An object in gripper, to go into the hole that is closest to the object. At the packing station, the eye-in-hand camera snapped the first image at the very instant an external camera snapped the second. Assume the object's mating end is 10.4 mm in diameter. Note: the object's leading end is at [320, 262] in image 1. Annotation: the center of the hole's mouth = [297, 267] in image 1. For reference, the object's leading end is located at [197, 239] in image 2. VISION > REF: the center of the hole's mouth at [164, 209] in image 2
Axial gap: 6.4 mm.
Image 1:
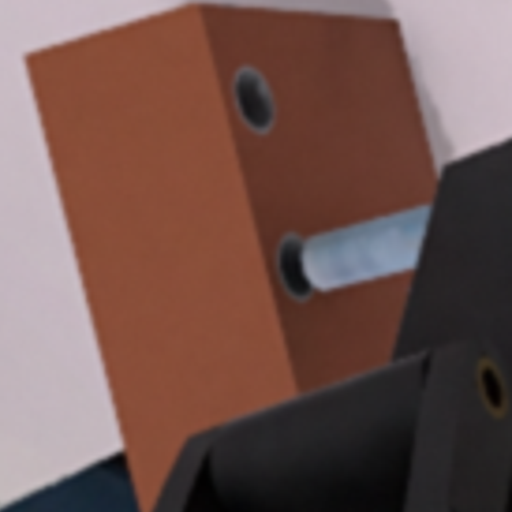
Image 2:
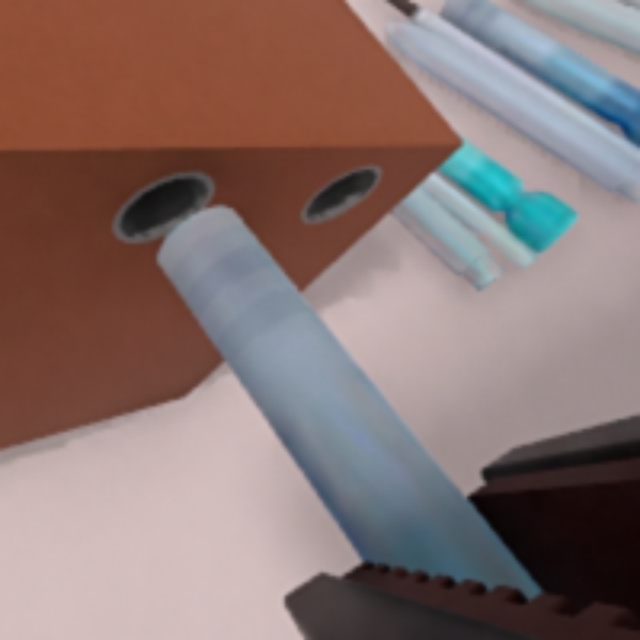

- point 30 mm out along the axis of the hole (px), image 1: [436, 235]
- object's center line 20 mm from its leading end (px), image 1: [406, 240]
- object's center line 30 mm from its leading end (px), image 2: [368, 469]
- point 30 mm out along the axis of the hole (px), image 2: [286, 437]
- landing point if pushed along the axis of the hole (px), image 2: [173, 196]
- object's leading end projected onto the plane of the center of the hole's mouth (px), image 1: [290, 269]
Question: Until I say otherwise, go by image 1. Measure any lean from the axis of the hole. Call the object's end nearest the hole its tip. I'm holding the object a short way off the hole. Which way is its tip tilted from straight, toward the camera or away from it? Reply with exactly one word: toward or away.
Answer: away
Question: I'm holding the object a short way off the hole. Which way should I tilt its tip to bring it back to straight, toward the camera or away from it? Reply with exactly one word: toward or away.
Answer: toward
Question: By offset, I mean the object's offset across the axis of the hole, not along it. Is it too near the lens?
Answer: Yes
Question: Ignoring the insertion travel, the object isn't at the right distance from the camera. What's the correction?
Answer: Move it farther from the camera.
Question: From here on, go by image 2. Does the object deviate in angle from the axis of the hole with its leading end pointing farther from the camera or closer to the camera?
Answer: farther
